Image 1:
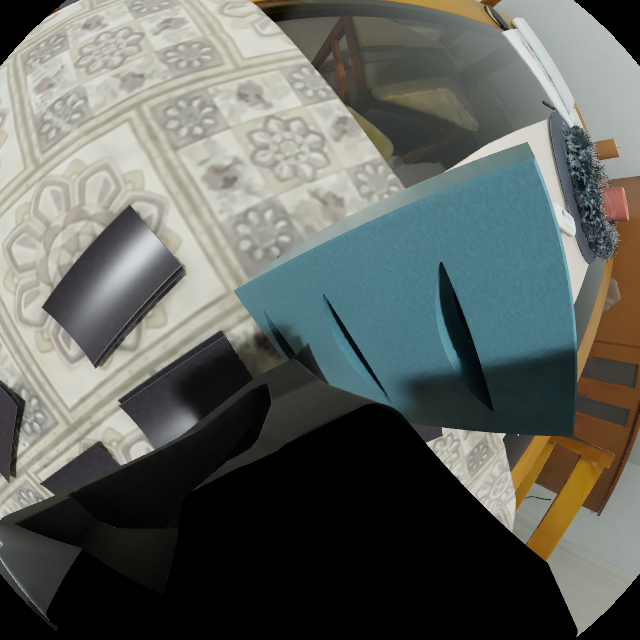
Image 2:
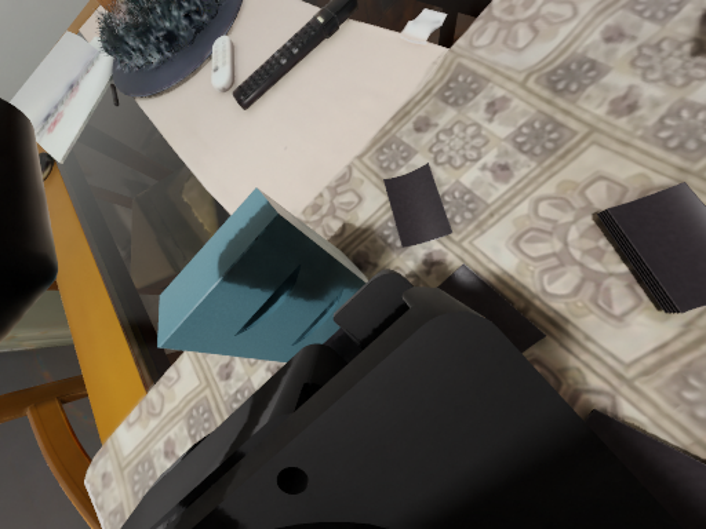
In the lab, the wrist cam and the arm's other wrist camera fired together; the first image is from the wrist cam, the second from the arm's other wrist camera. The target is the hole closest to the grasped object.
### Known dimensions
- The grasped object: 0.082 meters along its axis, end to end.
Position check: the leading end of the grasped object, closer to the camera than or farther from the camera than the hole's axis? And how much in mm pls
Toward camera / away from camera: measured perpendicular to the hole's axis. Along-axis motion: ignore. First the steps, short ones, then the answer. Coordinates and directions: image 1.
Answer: Image 1: leading end at (341, 395), hole at (353, 355)
Image 2: leading end at (338, 326), hole at (320, 320)
Let g be the gap along the axis, d the offset away from image 1's camera, and s the offset to the right in image 1
s ≈ 5.7 mm
In image 1 it looks 14.1 mm out along the axis: 0.85 g + 0.53 d - 0.02 s = 14.1
In image 2 it looks 8.0 mm across the axis (right is positive): 0.84 d + 0.54 s = 8.0
Solving: g = 13.1 mm, d = 5.9 mm
So: Farther, 5.9 mm

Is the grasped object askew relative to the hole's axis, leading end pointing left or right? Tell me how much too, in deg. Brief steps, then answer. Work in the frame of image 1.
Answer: Leading end at (341, 395)
10 mm back along its center line: (323, 415)
If it were straight, that would be at (325, 416)
The difference has a component of 2.1 px left
At about 2.85 px/mm, that's 2.1 / 2.85 = 0.7 mm
Its rear end leans asin(0.7 / 10) = 4° that way, so its leading end points right
So: Right, 4°

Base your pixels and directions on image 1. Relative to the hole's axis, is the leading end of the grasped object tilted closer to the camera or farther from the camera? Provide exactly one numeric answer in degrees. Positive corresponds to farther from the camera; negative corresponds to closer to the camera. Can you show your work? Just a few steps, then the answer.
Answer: If it were straight, the grasped object would be seen about 66° from end-on
It's seen about 72° from end-on
Its rear end leans 72 - 66 = 6° farther from the camera, so its leading end points closer to the camera
So: -6
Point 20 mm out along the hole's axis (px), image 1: (321, 394)
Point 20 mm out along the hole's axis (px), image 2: (334, 342)
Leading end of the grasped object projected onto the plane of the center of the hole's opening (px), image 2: (329, 312)
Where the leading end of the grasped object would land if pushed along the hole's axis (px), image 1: (360, 370)

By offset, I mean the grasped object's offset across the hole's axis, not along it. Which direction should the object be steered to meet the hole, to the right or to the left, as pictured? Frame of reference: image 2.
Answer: It should be steered to the left.

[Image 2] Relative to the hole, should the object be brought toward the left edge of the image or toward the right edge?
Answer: It should be brought toward the left edge.
